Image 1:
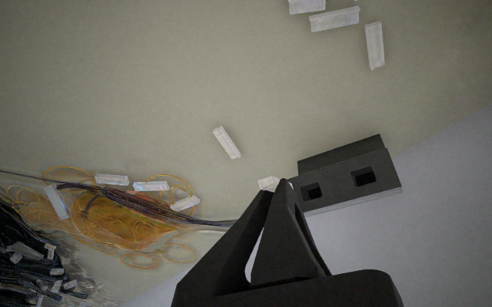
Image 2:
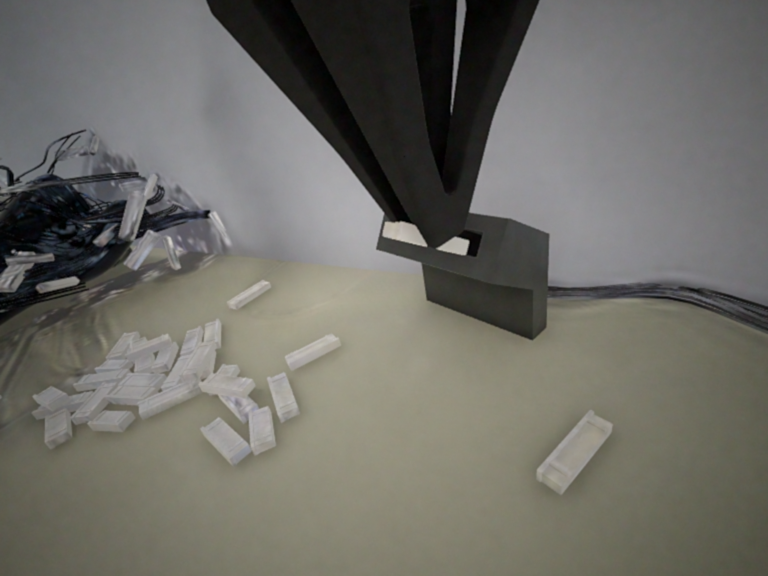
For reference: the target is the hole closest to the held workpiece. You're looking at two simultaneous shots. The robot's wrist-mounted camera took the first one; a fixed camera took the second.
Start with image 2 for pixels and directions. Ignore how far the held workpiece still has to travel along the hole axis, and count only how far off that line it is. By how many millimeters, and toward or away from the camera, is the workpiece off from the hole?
9.2 mm toward the camera.
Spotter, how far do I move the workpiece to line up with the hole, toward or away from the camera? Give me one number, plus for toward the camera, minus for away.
-9.2 mm
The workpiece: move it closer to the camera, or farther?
Farther
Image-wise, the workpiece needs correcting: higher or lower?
Higher
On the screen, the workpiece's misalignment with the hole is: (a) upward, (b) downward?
(b) downward
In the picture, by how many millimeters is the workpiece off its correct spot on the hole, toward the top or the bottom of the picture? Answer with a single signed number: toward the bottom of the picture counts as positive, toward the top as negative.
+2.1 mm
